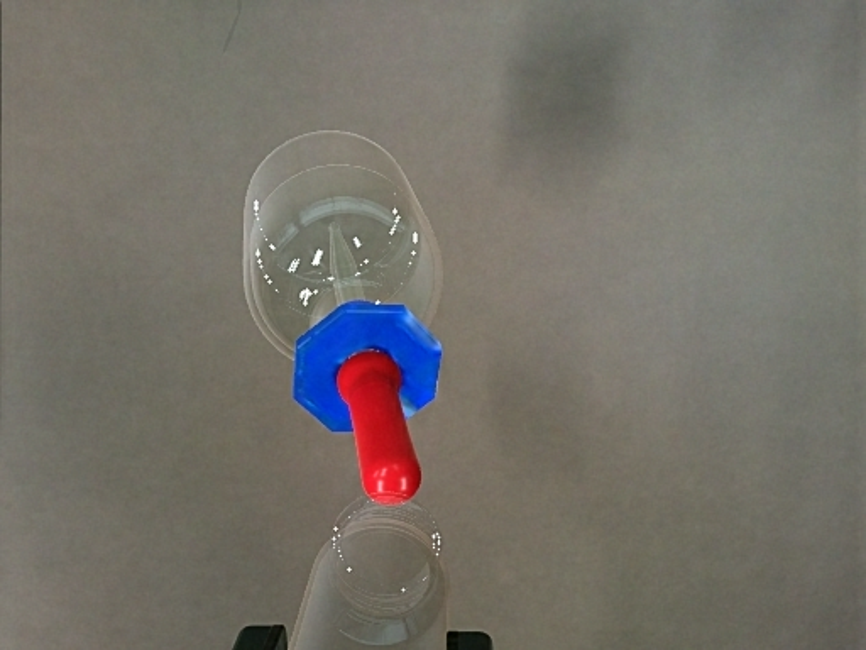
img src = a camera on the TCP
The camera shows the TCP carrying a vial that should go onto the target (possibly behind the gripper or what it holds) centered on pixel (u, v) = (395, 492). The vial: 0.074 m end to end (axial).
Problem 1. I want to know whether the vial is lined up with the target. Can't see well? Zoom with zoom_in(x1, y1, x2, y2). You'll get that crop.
zoom_in(250, 390, 510, 650)
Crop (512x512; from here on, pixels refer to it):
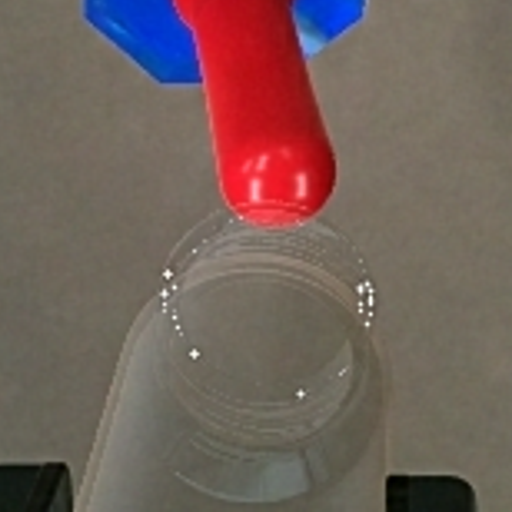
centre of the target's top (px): [285, 203]
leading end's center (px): [268, 301]
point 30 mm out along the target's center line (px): [334, 413]
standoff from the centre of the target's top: 6.0 mm
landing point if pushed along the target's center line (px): [260, 263]
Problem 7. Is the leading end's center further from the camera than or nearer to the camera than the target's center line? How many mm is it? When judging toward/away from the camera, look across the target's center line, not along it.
7.5 mm further
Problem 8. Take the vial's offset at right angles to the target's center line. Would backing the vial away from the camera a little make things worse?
Yes
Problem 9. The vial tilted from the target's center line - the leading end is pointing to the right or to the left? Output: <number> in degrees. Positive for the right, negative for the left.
8
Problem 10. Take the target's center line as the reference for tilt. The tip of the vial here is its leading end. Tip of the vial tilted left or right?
Right
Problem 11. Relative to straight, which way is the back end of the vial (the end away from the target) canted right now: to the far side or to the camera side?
Camera side
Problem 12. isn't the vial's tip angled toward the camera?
no
